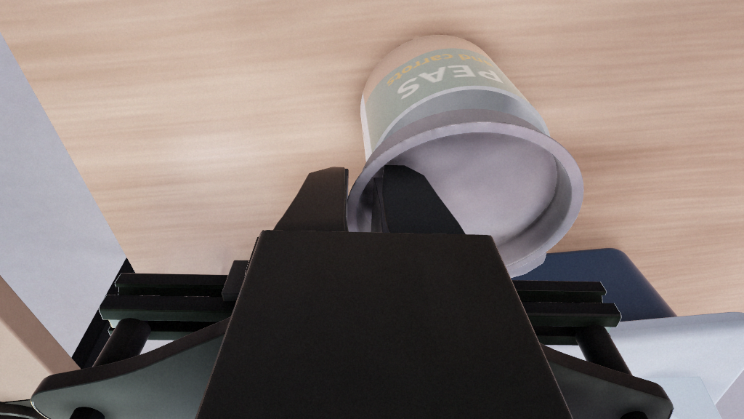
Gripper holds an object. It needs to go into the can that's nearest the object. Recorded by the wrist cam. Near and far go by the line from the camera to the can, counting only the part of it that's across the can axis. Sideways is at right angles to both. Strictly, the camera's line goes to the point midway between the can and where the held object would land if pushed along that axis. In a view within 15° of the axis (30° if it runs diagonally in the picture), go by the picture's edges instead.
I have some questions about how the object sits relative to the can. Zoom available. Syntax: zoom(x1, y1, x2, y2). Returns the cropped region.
zoom(300, 10, 700, 410)
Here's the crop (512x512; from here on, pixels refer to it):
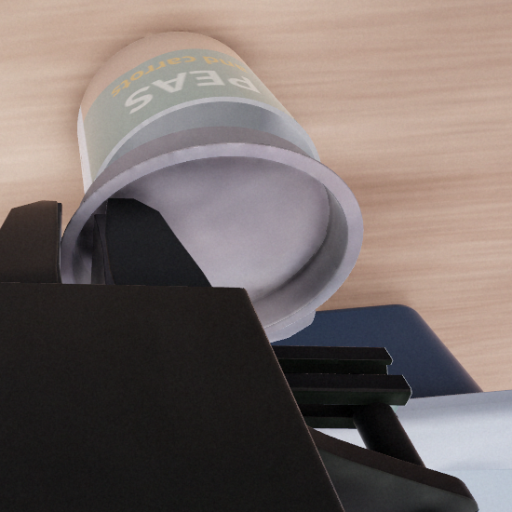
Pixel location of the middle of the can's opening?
[204, 210]
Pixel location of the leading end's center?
[200, 232]
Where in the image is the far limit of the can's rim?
[235, 287]
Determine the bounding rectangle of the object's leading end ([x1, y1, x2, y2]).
[74, 125, 330, 309]
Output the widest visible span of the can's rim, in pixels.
234 px
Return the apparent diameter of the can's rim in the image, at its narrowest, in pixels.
186 px
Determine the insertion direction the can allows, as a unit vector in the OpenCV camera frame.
[-0.07, -0.60, 0.80]
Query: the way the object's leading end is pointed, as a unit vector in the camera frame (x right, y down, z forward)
[-0.01, -0.73, 0.68]
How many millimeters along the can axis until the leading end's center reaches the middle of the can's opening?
17.7 mm
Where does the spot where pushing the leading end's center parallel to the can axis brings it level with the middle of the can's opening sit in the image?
[184, 194]
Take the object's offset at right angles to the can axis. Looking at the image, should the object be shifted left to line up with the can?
No
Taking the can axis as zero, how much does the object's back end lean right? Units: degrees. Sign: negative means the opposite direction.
-7
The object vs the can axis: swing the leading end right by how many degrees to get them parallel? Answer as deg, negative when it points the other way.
-7
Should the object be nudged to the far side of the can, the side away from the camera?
Yes
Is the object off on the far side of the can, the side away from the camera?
No
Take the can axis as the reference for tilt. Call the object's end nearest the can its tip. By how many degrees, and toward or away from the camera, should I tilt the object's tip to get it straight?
8 degrees, away from the camera.
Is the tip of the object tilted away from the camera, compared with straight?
No
